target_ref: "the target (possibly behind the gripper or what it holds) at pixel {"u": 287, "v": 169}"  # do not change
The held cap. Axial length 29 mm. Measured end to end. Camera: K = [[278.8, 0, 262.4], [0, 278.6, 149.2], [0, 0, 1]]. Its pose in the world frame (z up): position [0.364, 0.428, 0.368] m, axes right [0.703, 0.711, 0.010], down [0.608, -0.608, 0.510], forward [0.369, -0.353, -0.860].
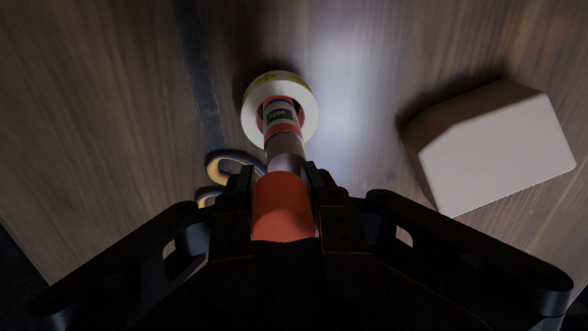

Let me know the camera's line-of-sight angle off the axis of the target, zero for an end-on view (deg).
35 degrees
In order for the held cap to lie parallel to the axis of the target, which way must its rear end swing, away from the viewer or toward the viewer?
away
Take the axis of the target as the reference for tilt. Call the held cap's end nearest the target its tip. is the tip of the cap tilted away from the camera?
yes
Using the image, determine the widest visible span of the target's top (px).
41 px
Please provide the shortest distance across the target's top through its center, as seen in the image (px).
33 px
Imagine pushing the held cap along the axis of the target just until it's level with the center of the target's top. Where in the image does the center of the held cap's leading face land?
(277, 166)
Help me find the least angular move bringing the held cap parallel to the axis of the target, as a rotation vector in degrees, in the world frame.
[3, 3, 0]
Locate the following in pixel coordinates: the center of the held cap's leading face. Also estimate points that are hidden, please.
(279, 193)
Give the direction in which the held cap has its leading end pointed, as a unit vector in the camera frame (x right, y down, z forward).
[0.00, -0.44, 0.90]
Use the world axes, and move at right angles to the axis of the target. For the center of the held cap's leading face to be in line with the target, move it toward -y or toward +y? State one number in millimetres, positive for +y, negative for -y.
2.5
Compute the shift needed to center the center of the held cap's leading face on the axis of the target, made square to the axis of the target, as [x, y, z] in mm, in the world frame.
[6.2, 2.5, 0.0]
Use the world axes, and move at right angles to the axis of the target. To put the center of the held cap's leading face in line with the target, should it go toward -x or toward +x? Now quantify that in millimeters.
+x, 6.2 mm
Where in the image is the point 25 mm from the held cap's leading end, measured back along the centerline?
(283, 227)
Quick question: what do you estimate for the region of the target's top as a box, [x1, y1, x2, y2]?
[267, 152, 308, 186]
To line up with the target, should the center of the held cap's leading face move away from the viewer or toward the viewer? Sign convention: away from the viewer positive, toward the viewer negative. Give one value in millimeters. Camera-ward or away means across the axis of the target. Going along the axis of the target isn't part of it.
3.5
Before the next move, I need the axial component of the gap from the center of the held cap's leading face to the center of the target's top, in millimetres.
24.6 mm
